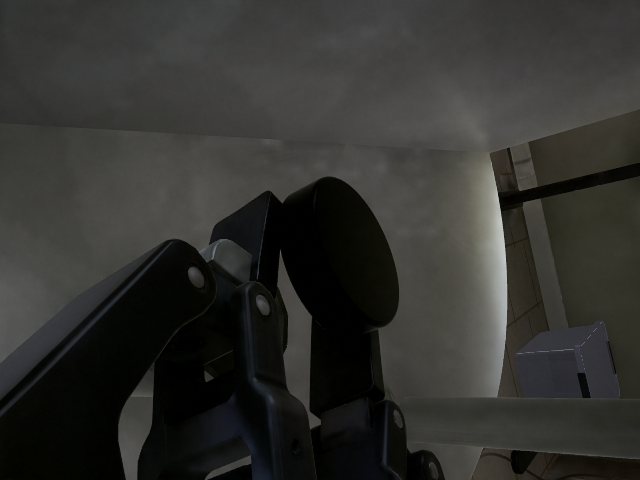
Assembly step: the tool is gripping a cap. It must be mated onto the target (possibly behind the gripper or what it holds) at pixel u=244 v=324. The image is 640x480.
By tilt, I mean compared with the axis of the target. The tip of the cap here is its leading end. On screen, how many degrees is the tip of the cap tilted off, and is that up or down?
11.1°, down

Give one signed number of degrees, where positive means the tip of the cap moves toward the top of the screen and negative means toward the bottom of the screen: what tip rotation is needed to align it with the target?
11.1

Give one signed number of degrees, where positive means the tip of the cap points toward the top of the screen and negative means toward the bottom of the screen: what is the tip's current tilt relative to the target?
-11.1

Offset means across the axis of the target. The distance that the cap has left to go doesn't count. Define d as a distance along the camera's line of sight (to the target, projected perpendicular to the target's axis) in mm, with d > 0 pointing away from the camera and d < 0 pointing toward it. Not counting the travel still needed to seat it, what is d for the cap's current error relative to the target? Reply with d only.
10.4

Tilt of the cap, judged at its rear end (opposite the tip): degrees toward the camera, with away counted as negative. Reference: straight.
-10.6°

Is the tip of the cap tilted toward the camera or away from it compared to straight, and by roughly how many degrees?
Toward the camera, 10.6°

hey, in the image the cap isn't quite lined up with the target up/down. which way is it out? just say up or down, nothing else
up

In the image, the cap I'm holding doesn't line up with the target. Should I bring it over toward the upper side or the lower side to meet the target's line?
lower

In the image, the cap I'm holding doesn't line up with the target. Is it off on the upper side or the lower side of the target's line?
upper
